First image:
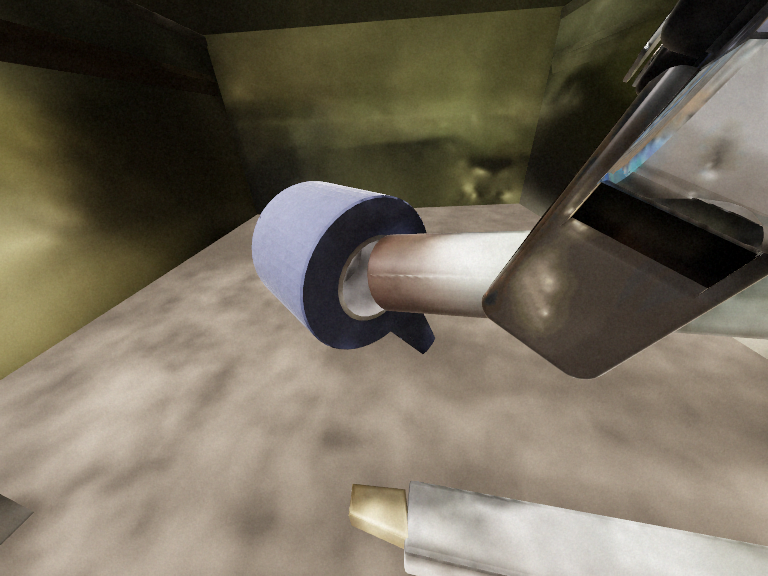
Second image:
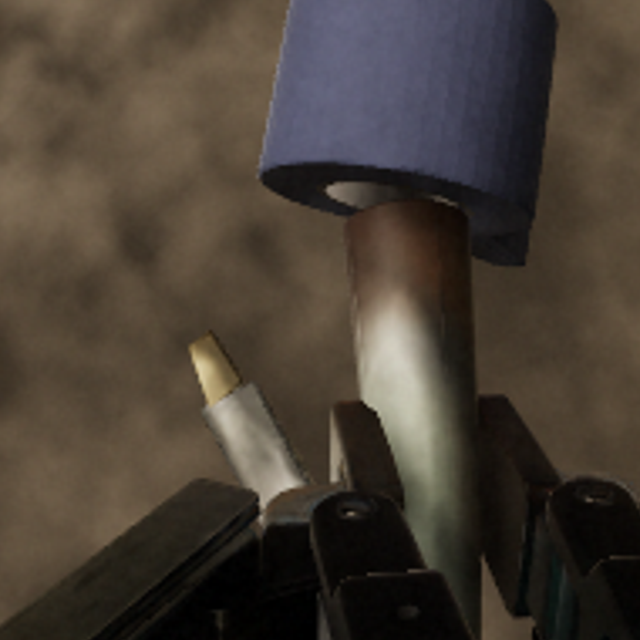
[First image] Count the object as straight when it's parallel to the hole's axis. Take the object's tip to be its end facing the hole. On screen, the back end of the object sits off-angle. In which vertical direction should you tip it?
Down
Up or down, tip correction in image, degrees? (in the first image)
Up 19°
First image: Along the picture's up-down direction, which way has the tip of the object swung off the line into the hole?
Downward
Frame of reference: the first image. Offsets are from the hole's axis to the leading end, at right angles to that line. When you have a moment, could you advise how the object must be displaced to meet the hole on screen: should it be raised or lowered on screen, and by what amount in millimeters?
Lowered, 4 mm
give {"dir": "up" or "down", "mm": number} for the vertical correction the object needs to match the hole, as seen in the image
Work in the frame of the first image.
{"dir": "down", "mm": 4}
